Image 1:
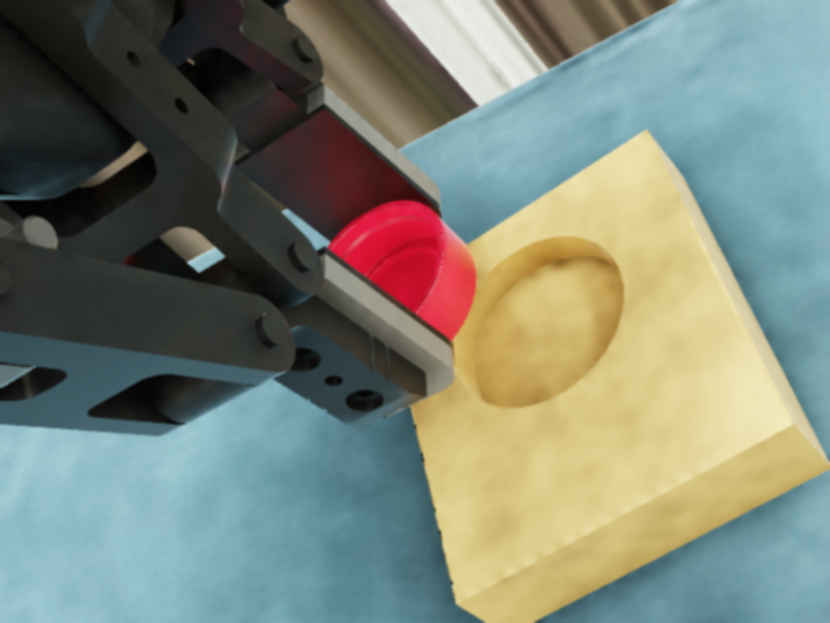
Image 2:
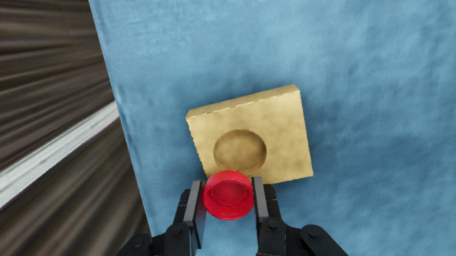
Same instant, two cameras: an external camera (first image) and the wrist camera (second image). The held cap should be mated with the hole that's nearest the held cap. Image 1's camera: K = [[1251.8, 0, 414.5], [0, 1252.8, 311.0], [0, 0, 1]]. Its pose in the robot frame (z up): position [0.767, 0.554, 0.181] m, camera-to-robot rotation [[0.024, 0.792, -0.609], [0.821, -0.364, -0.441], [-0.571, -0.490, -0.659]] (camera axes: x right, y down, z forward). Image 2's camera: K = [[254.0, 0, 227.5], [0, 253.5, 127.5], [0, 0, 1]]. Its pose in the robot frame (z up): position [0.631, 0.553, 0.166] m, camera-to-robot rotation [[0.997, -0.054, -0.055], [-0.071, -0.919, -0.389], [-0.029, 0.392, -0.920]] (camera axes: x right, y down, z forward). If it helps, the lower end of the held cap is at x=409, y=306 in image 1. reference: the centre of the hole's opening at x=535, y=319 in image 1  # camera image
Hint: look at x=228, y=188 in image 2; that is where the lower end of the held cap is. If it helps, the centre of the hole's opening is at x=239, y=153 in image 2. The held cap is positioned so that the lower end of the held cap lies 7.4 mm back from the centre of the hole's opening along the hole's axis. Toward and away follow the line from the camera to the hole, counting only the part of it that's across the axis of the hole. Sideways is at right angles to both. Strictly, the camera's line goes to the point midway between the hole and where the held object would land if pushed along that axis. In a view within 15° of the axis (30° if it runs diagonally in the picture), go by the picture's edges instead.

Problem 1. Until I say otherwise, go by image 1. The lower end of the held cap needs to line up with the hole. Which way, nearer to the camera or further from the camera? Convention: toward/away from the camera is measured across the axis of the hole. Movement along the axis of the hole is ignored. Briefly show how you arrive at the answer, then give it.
Image 1: leading end at x=409, y=306, hole at x=535, y=319
Image 2: leading end at x=228, y=188, hole at x=239, y=153
Let g be the gap along the axis, d the offset away from image 1's camera, and s the offset downward in image 1
s ≈ 13.9 mm
In image 1 it looks 19.0 mm out along the axis: 0.7 g + 0.71 d - 0.03 s = 19.0
In image 2 it looks -8.2 mm across the axis (right is positive): -0.82 d + 0.58 s = -8.2
Solving: g = 7.6 mm, d = 19.8 mm
So: Nearer

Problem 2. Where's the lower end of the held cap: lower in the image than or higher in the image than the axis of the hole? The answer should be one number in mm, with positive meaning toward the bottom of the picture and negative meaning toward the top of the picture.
13.9

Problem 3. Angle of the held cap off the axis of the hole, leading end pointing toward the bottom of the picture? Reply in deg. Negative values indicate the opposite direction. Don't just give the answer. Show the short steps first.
Leading end at x=409, y=306
10 mm back along its center line: x=378, y=281
If it were straight, that would be at x=379, y=280
The difference has a component of 1.2 px toward the bottom of the picture
At about 5.38 px/mm, that's 1.2 / 5.38 = 0.2 mm
Its tail end leans asin(0.2 / 10) = 1° that way, so its leading end points toward the top of the picture
So: -1
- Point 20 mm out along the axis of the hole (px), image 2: x=240, y=169
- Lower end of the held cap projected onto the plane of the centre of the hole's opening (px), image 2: x=228, y=182
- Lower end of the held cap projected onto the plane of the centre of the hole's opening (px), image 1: x=431, y=325
